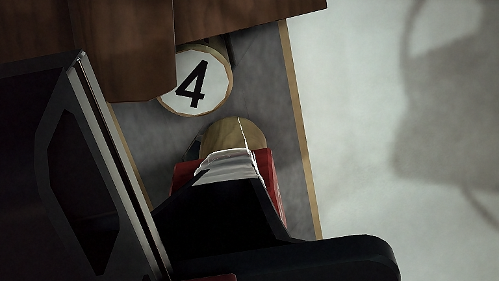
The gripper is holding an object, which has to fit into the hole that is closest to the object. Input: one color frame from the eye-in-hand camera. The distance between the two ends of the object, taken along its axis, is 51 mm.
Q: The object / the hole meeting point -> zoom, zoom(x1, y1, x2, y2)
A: zoom(140, 10, 360, 230)
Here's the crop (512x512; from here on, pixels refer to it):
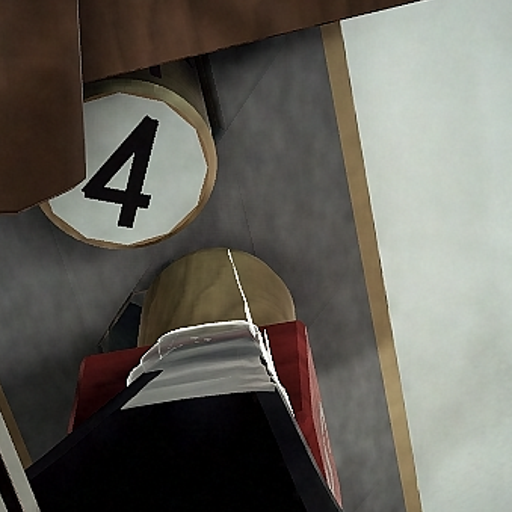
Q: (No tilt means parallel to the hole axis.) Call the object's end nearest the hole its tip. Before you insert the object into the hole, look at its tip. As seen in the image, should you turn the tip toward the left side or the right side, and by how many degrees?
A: The left side, 7 degrees
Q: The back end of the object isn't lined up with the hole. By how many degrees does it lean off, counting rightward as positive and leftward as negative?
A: -7°
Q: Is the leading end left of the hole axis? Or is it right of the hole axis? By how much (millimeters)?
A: right, 6.3 mm
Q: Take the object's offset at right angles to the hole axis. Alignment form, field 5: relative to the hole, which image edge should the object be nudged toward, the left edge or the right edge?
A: Left edge
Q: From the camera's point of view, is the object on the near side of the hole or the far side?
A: The near side.
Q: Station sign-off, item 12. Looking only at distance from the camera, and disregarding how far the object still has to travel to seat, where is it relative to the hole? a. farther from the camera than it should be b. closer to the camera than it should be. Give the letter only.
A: b
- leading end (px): [218, 304]
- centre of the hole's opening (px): [188, 356]
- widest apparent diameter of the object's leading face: 139 px
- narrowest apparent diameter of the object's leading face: 116 px
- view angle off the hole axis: 35°
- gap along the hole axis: 2.3 mm
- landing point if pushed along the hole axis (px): [217, 296]
